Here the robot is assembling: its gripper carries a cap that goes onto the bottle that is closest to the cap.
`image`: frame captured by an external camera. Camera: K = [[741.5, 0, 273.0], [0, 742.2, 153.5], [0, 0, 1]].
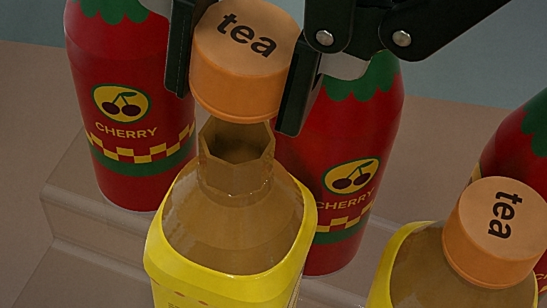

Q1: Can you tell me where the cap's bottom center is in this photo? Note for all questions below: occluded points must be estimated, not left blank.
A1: (241, 84)
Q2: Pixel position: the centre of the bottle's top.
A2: (236, 136)
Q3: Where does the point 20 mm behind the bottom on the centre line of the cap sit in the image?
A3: (248, 36)
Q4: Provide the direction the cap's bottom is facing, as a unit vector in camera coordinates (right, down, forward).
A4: [-0.14, 0.59, 0.79]
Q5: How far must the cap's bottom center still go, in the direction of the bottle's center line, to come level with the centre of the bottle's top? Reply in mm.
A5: 31 mm
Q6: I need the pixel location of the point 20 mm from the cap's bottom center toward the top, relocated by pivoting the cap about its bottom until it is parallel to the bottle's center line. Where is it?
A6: (243, 37)
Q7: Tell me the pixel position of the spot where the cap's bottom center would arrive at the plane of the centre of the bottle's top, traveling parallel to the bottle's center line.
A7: (238, 145)
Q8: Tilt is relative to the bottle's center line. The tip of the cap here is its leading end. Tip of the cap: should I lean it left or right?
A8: Right.
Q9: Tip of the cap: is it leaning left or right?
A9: Left.
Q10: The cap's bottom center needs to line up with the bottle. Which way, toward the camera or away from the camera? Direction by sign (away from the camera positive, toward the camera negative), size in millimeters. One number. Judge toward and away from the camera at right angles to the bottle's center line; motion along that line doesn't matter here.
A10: 4
